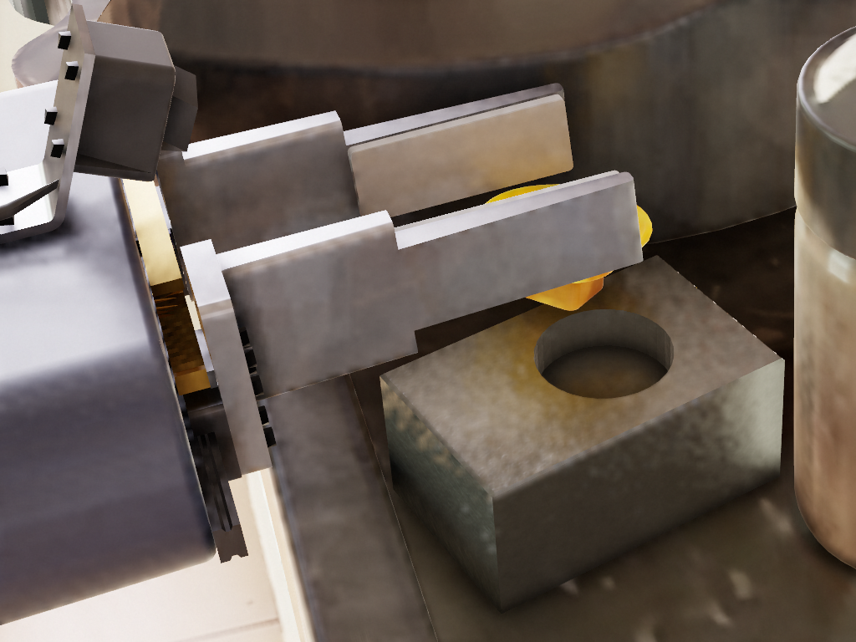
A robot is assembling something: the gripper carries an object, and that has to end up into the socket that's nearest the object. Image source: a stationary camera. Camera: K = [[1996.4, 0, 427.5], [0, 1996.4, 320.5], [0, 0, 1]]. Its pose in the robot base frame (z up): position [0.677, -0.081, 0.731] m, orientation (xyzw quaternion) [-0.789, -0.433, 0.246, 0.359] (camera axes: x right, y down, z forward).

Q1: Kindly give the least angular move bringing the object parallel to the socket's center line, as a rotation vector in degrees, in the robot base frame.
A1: [10, 5, 0]
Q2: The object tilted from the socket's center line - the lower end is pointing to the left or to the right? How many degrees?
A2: left, 6 deg
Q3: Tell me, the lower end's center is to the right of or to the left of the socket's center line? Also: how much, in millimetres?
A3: left, 8.8 mm
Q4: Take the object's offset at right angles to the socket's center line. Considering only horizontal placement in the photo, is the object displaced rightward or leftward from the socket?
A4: It's displaced leftward.
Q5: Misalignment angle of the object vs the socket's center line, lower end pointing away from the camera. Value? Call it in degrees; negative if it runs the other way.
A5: -10
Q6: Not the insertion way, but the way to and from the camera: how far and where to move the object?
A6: 17.2 mm closer to the camera
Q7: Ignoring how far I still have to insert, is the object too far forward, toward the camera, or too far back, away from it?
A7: It's too far back.
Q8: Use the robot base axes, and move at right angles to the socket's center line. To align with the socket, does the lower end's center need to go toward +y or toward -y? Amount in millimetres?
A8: -y, 1.8 mm
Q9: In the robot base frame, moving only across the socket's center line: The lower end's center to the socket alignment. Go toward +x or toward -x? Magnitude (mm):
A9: +x, 19.2 mm
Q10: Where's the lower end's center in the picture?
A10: (560, 291)
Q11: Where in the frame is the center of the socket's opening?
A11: (603, 352)
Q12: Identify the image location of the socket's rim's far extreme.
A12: (601, 309)
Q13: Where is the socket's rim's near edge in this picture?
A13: (606, 398)
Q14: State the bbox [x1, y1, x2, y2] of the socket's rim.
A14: [533, 309, 674, 398]
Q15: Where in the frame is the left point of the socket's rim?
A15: (533, 355)
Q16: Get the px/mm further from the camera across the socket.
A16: 3.0
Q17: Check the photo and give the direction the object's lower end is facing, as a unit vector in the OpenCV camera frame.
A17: [-0.03, 0.88, 0.48]
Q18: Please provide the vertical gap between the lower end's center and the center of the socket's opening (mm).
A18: 3.6 mm
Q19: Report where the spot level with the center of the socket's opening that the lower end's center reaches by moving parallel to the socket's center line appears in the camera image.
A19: (560, 303)
